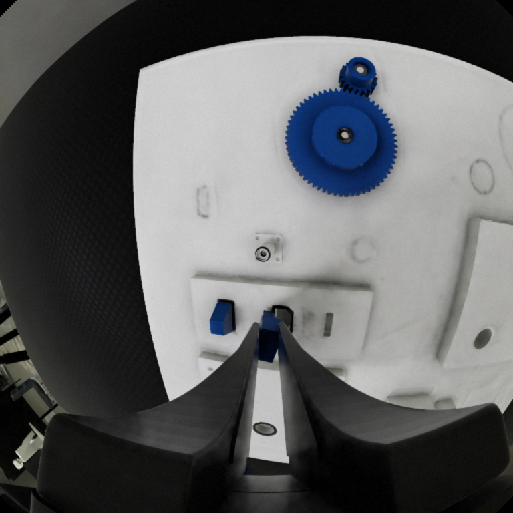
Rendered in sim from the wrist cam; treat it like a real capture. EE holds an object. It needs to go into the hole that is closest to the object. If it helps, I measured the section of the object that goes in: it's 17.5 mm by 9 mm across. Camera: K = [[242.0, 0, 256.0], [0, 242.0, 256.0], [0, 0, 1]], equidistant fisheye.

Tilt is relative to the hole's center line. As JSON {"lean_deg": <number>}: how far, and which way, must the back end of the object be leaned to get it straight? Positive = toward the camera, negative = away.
{"lean_deg": -3}

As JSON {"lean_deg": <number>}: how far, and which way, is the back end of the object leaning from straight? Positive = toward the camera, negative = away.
{"lean_deg": 3}

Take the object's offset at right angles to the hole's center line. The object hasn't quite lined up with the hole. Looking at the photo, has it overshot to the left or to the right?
It has overshot to the left.

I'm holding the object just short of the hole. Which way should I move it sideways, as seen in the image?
Right.

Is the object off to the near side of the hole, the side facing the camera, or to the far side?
far

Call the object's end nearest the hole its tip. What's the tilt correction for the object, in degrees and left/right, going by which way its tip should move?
11° right

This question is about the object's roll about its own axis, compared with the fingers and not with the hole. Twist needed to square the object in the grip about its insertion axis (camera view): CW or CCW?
CCW

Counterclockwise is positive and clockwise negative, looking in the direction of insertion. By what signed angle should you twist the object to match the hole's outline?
+15°

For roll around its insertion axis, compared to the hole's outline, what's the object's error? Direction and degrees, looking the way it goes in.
Clockwise 15°

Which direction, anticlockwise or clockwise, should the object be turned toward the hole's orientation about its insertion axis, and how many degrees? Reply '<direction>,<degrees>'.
anticlockwise,15
